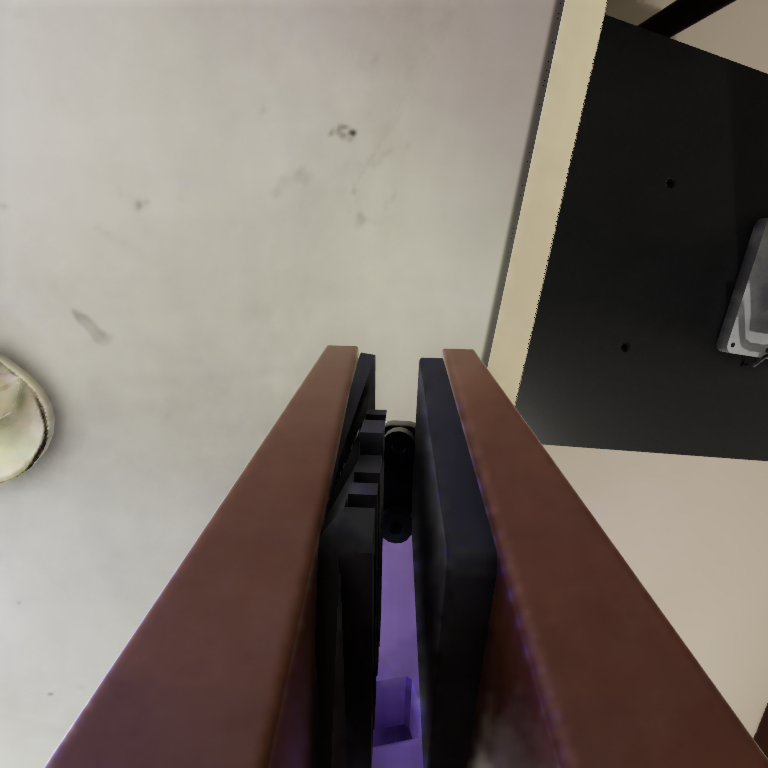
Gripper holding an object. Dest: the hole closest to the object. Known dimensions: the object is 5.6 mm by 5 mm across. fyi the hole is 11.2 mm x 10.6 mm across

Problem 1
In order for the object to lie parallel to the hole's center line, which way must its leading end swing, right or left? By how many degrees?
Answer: 0°

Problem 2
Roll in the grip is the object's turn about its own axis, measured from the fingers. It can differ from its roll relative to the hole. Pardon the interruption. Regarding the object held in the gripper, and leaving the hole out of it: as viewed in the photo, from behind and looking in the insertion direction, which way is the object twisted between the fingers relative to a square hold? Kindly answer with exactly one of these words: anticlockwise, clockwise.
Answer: clockwise

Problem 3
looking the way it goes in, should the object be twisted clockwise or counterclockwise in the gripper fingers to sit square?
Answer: counterclockwise

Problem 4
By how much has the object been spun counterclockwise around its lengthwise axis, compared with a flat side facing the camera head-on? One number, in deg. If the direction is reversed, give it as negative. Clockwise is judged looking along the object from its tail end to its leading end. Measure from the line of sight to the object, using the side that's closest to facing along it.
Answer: -4

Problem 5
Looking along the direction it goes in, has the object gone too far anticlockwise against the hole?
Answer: No

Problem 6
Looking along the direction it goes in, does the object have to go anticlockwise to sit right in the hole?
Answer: Yes

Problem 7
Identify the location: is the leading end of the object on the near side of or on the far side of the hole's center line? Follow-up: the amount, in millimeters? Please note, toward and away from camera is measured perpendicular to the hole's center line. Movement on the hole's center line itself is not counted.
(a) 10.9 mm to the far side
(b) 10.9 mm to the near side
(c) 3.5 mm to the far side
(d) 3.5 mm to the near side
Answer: c

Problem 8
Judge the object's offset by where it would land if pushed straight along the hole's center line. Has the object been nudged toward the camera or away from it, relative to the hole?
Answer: Away from it

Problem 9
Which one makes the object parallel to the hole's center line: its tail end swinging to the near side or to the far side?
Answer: near side

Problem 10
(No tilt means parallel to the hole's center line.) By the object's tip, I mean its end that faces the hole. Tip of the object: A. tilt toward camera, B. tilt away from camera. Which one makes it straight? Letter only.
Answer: B
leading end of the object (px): (396, 535)
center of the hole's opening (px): (385, 709)
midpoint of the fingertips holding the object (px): (396, 439)
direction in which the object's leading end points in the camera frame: [-0.03, 0.98, 0.20]
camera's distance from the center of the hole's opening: 8.9 cm
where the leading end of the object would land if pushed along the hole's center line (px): (389, 690)
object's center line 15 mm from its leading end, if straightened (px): (400, 441)
